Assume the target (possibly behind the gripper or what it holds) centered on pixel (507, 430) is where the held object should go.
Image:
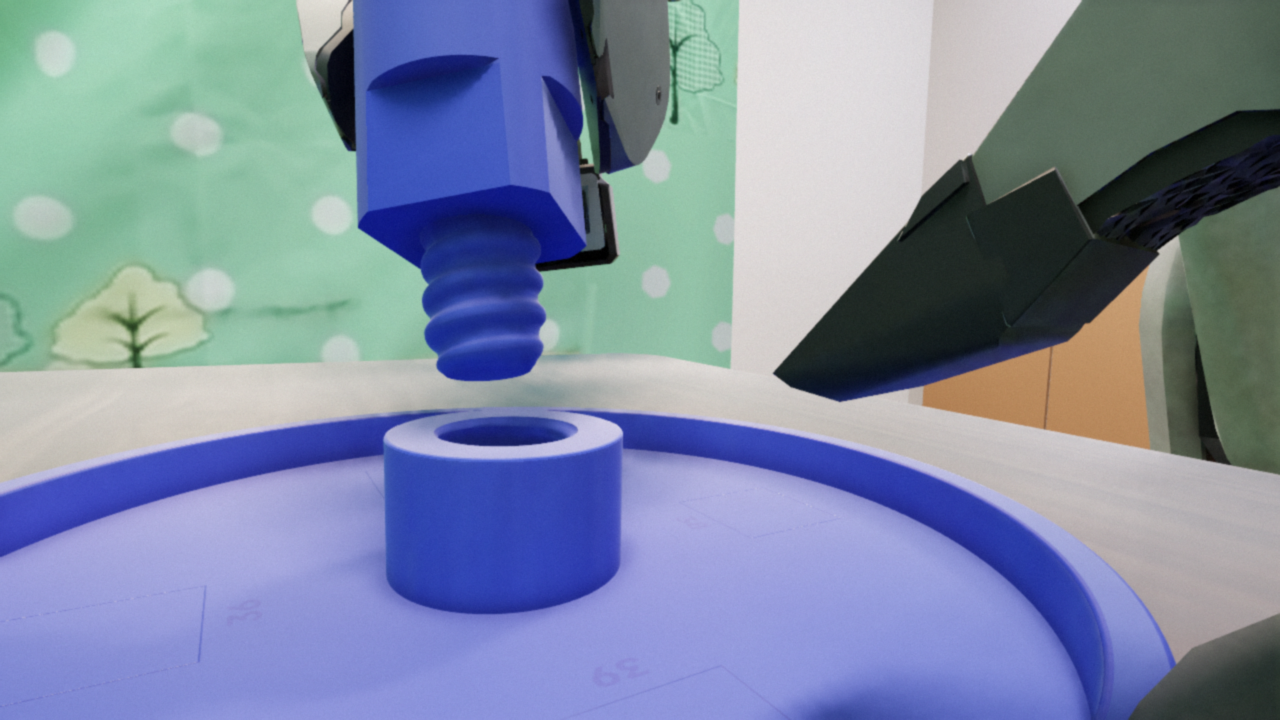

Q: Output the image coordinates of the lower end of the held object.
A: (488, 372)
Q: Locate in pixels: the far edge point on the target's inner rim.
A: (507, 417)
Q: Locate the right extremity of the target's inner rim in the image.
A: (577, 428)
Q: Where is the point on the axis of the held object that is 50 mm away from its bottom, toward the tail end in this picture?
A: (472, 123)
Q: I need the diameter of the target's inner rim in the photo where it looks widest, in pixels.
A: 140 px
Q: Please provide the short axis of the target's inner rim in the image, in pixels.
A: 29 px
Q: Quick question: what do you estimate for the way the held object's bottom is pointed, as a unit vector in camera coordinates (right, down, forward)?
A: [0.11, 0.97, -0.21]
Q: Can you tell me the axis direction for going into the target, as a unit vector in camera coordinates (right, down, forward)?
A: [-0.02, 0.99, 0.11]
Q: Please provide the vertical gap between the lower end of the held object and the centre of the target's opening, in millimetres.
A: 11.4 mm
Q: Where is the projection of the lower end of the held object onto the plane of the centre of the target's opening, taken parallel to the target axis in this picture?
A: (488, 434)
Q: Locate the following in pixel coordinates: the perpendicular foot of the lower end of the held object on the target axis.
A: (507, 370)
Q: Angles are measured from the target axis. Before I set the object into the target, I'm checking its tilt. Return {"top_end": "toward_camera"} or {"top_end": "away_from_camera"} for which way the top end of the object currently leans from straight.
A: {"top_end": "away_from_camera"}
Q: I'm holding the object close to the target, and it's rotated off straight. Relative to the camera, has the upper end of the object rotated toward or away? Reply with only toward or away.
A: away
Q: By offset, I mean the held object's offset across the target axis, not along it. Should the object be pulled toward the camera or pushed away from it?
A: pushed
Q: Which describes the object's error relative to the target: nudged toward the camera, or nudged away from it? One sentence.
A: It's nudged toward the camera.
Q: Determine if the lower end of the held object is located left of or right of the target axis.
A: left
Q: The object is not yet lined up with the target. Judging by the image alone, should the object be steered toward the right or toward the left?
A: Toward the right
